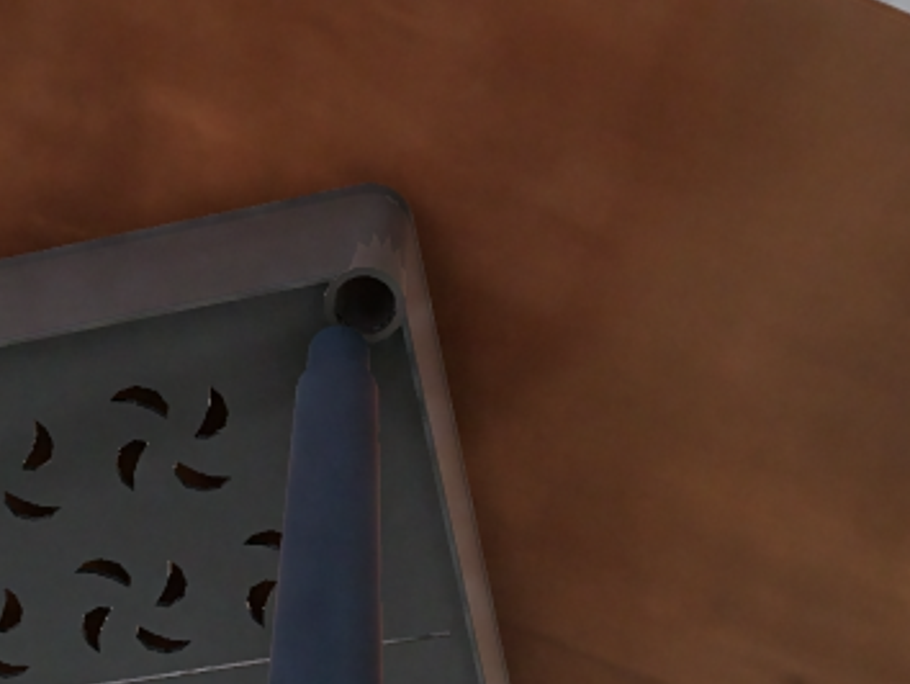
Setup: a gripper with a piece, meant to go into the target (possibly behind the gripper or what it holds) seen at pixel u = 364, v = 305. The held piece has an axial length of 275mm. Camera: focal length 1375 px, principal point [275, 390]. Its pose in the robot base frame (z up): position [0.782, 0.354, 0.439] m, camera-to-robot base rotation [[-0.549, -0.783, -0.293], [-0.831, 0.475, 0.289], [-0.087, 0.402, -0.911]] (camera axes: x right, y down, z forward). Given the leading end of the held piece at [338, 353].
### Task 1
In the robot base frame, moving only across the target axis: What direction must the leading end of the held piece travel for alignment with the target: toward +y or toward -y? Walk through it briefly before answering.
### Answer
Move to the right ≈ 4.3 mm, along [-0.61, -0.79, 0.00]
Move away from the viewer ≈ -9.8 mm, along [-0.79, 0.61, 0.00]
y: 4.3 × -0.79 + -9.8 × 0.61 = -9.4 mm
So: -y
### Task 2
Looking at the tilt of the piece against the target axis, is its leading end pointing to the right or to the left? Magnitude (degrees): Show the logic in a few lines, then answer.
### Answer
Leading end at [338, 353]
50 mm back along its center line: [333, 480]
If it were straight, that would be at [325, 462]
The difference has a component of 9.6 px to the right
At about 5.8 px/mm, that's 9.6 / 5.8 = 1.7 mm
Its rear end leans asin(1.7 / 50) = 2° that way, so its leading end points to the left
So: 2° left
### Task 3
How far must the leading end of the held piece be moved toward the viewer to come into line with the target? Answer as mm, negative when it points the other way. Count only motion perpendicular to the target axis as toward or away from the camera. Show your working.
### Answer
Leading end at [338, 353], target at [364, 305]
Gap along the axis ≈ 2.7 mm
Pushed straight in, it lands at [339, 348]
Its miss has a component of 44.6 px away from the viewer
Scale that way ≈ 4.55 px/mm
Offset = 44.6 / 4.55 = 9.8 mm
So: 9.8
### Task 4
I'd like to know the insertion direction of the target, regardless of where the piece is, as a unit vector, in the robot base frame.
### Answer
[0.00, 0.00, -1.00]
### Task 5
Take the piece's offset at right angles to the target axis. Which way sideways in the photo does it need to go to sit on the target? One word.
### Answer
right
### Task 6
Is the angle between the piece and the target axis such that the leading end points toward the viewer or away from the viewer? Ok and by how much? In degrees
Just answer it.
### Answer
4° toward
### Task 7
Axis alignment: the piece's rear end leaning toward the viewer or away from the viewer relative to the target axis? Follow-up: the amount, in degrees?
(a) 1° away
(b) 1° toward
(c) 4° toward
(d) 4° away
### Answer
d
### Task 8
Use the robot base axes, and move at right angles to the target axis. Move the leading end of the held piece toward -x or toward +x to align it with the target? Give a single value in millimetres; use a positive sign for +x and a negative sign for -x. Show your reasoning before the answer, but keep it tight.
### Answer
Move to the right ≈ 4.3 mm, along [-0.61, -0.79, 0.00]
Move away from the viewer ≈ -9.8 mm, along [-0.79, 0.61, 0.00]
x: 4.3 × -0.61 + -9.8 × -0.79 = 5.1 mm
So: 5.1
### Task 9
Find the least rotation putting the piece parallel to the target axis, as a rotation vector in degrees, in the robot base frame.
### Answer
[1, 4, 0]
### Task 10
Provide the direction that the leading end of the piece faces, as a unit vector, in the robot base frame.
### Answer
[0.07, -0.01, -1.00]
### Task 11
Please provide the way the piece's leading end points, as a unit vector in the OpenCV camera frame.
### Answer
[0.06, -0.46, 0.88]
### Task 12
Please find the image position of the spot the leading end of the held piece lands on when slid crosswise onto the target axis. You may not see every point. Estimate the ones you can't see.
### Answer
[364, 310]
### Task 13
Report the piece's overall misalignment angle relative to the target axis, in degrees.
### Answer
4
